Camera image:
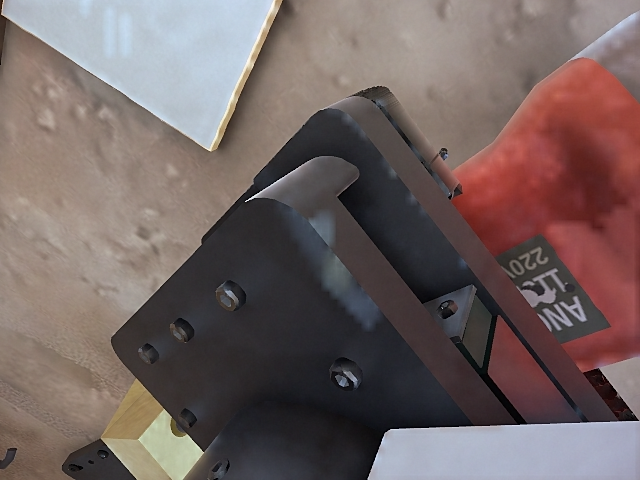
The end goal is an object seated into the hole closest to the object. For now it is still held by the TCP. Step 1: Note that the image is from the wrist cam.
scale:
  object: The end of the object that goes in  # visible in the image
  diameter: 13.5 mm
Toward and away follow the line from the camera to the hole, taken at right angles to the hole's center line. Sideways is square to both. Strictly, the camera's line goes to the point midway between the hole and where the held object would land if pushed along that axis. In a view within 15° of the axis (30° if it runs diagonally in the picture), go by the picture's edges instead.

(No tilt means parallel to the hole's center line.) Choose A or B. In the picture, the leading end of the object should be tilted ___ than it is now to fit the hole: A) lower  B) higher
B
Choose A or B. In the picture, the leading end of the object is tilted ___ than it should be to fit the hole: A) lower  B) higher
A
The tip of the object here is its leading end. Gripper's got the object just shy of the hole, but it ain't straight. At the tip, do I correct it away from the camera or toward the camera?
Toward
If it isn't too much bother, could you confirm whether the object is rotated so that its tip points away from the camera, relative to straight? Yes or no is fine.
Yes
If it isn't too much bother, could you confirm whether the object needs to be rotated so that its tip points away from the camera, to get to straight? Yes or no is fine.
No
